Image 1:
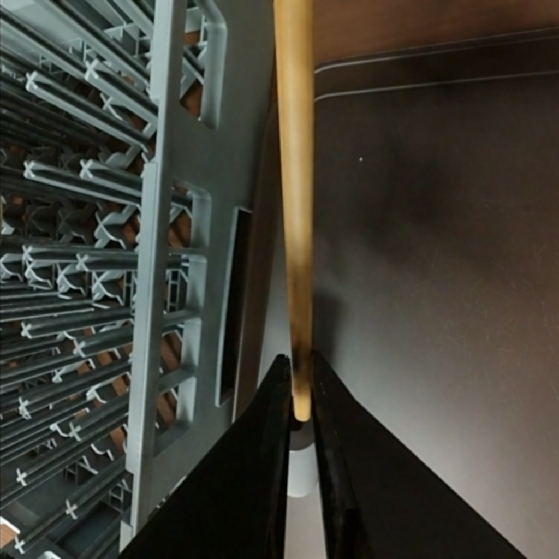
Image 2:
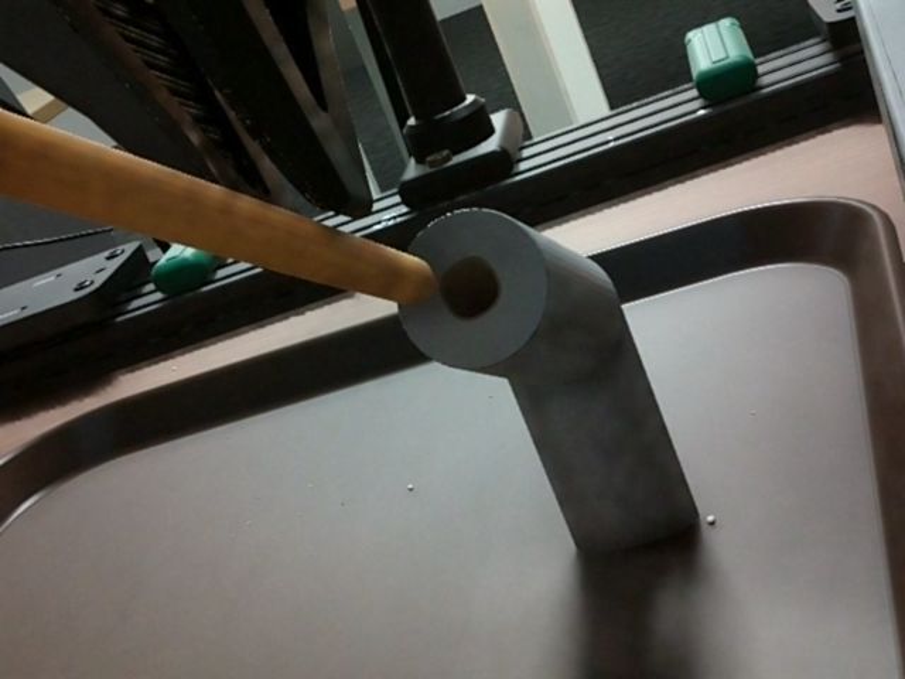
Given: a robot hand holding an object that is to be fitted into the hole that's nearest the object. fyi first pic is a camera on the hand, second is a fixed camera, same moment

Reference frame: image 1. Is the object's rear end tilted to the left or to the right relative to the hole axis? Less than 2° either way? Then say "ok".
ok

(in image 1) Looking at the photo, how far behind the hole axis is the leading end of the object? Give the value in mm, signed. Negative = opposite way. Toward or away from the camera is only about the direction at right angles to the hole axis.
-3

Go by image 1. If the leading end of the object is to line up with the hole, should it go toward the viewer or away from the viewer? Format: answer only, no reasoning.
Away
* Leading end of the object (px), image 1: [302, 414]
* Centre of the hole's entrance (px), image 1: [293, 421]
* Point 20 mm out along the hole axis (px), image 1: [291, 396]
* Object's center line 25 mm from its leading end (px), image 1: [301, 379]
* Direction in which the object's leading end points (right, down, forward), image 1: [0.06, 0.84, 0.54]
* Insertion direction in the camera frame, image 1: [0.07, 0.84, 0.53]
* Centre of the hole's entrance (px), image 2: [470, 288]
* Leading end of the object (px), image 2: [417, 283]
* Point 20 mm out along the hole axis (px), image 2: [428, 273]
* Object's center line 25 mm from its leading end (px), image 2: [355, 264]
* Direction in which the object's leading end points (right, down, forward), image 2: [0.34, 0.08, 0.94]
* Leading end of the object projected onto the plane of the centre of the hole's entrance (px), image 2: [440, 291]
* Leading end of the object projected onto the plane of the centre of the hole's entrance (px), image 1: [303, 426]

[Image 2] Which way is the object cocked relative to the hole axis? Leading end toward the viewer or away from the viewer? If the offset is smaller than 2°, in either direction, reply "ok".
ok
